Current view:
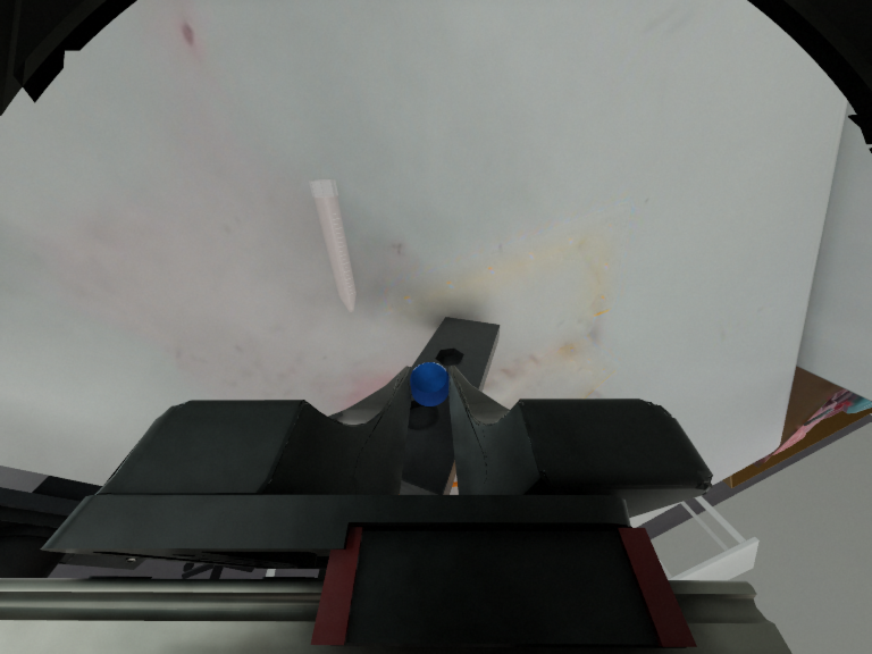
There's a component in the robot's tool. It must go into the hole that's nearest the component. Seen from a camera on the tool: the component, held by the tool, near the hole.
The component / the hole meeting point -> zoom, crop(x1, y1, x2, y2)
crop(370, 360, 490, 480)
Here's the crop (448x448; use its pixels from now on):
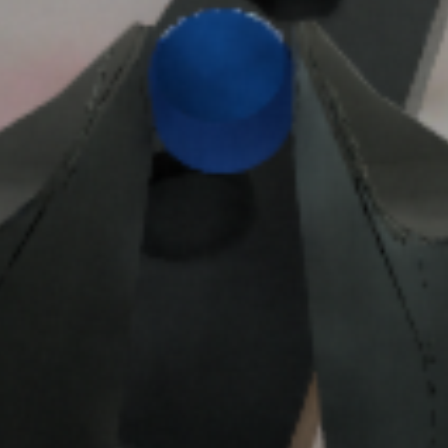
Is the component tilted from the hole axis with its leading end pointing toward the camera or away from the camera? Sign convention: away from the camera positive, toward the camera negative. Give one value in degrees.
15
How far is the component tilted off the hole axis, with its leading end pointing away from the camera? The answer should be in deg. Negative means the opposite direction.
15
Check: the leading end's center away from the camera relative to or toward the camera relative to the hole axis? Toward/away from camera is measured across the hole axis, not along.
toward
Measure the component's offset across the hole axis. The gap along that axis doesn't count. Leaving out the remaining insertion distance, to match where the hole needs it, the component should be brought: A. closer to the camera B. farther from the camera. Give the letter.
B
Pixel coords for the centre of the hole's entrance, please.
[184, 199]
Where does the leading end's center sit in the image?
[223, 107]
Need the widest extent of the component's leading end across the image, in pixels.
141 px
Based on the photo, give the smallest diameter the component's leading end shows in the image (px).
125 px
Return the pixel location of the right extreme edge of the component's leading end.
[293, 97]
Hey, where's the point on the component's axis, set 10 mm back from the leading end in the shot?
[220, 72]
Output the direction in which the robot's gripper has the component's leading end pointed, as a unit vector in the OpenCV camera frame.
[0.03, 0.67, 0.74]
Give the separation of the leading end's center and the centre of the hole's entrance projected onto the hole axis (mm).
24.3 mm
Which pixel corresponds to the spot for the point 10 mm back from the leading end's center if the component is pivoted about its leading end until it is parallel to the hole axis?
[219, 58]
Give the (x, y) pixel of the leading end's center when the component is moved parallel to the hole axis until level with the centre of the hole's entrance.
[233, 212]
